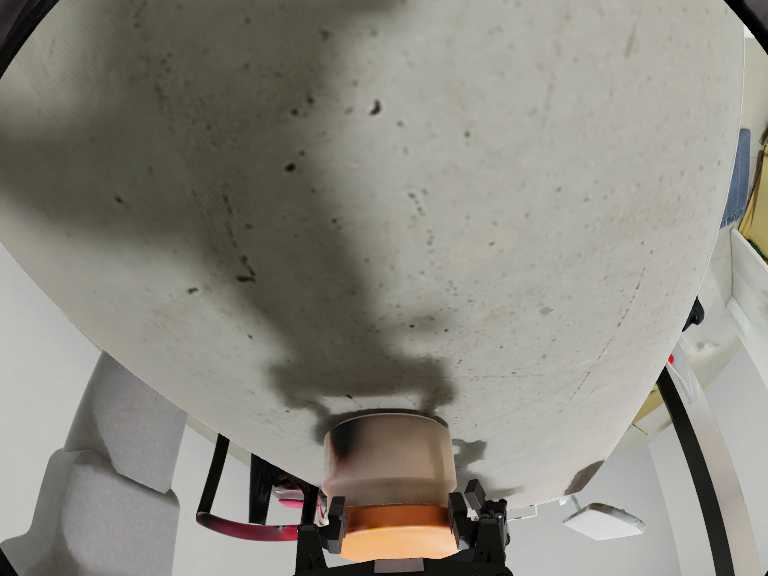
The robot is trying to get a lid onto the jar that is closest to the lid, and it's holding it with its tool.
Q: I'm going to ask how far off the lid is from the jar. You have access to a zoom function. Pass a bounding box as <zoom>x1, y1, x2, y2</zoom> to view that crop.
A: <zoom>270, 276, 570, 576</zoom>
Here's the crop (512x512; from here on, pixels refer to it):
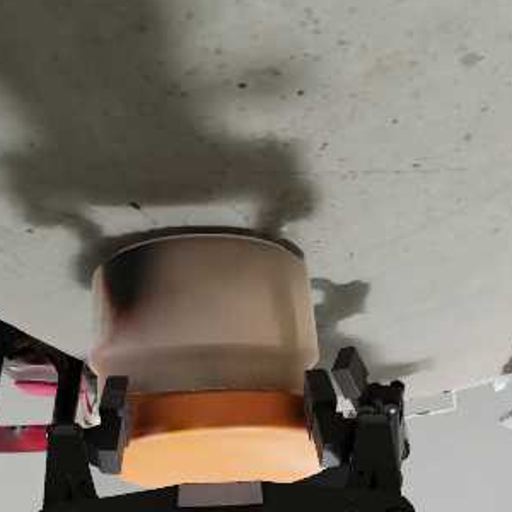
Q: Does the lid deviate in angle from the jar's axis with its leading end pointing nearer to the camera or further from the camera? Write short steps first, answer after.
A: If it were straight, the lid would be seen about 84° from end-on
It's seen about 71° from end-on
Its back end leans 84 - 71 = 13° nearer to the camera, so its leading end points further from the camera
So: further
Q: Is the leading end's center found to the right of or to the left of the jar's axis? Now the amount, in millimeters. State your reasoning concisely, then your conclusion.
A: Leading end at (221, 435), jar at (205, 406)
Gap along the axis ≈ 12.0 mm
Pushed straight on, it lands at (219, 406)
Its miss has a component of 14.8 px to the right
Scale that way ≈ 2.59 px/mm
Offset = 14.8 / 2.59 = 5.7 mm
So: 5.7 mm right
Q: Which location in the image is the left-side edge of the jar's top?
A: (97, 406)
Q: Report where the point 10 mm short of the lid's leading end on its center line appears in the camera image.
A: (222, 458)
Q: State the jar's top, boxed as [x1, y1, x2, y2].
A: [97, 387, 312, 420]
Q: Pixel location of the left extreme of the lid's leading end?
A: (103, 435)
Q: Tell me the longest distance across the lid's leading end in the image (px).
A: 236
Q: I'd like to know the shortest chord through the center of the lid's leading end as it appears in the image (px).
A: 73
